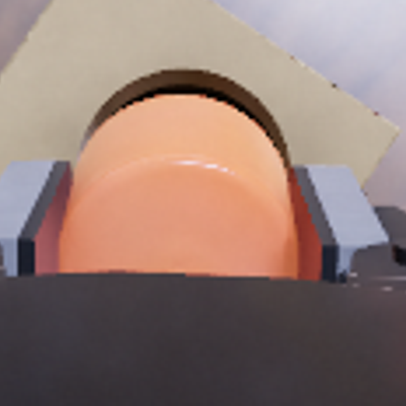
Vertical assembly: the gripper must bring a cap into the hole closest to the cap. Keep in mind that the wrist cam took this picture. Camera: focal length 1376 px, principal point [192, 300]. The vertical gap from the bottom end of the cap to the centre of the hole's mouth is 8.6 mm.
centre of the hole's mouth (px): [183, 176]
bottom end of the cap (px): [180, 200]
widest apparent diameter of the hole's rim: 215 px
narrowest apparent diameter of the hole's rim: 213 px
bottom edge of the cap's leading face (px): [180, 301]
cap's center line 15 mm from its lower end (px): [179, 242]
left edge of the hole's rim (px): [75, 176]
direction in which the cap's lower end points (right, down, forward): [0.00, -0.39, 0.92]
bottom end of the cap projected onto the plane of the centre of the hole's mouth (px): [180, 205]
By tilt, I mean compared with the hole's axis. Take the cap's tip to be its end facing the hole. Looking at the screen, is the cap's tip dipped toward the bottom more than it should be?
No
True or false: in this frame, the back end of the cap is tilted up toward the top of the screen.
False
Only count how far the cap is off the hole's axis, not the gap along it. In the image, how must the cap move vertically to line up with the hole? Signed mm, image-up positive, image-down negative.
+4 mm
